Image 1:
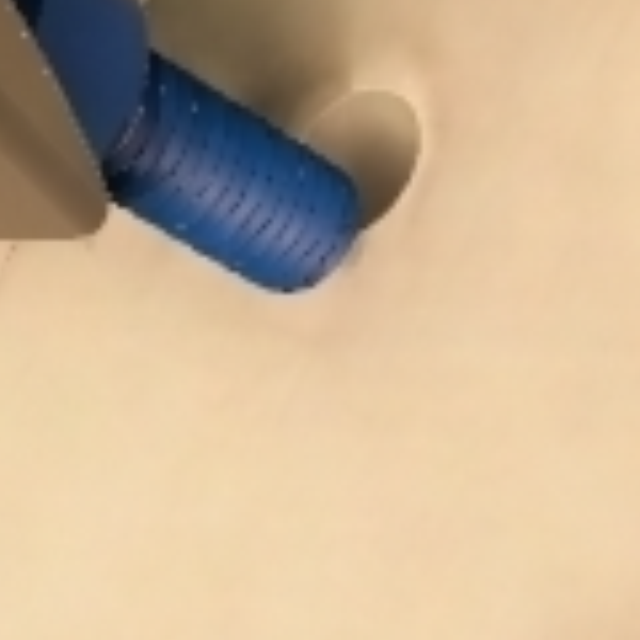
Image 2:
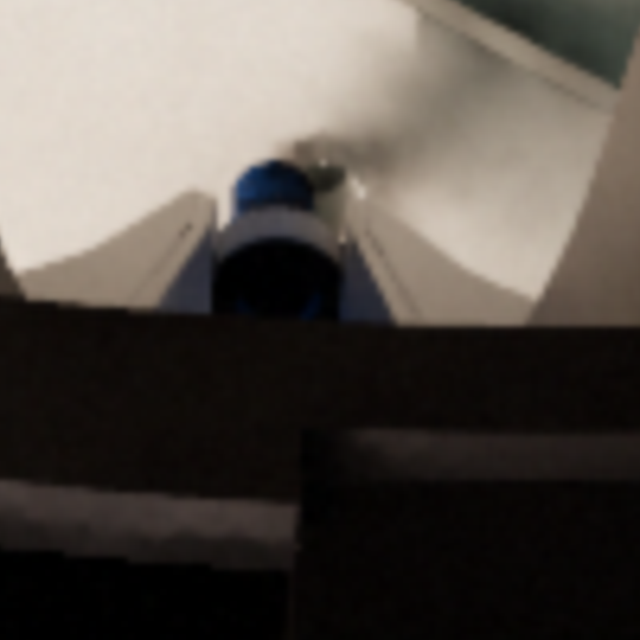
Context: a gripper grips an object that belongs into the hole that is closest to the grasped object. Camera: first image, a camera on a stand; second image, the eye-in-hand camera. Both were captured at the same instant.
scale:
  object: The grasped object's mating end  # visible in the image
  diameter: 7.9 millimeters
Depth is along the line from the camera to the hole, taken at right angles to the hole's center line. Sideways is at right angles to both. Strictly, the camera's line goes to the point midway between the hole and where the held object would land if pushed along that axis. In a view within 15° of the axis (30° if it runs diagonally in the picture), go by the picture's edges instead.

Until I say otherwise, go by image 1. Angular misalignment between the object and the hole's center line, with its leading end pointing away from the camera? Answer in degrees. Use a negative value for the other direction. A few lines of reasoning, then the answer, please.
Leading end at (303, 229)
10 mm back along its center line: (186, 159)
If it were straight, that would be at (192, 153)
The difference has a component of 1.9 px away from the camera
At about 12.56 px/mm, that's 1.9 / 12.56 = 0.2 mm
Its back end leans asin(0.2 / 10) = 1° that way, so its leading end points towards the camera
=> -1
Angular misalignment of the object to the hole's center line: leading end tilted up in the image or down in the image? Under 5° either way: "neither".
neither
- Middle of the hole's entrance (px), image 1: (351, 162)
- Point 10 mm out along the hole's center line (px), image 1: (243, 84)
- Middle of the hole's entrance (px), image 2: (318, 205)
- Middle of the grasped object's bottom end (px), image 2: (273, 195)
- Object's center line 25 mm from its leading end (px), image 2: (277, 292)
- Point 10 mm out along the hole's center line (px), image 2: (325, 245)
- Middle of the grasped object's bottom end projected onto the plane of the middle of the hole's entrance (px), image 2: (272, 189)
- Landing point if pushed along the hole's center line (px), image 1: (320, 241)
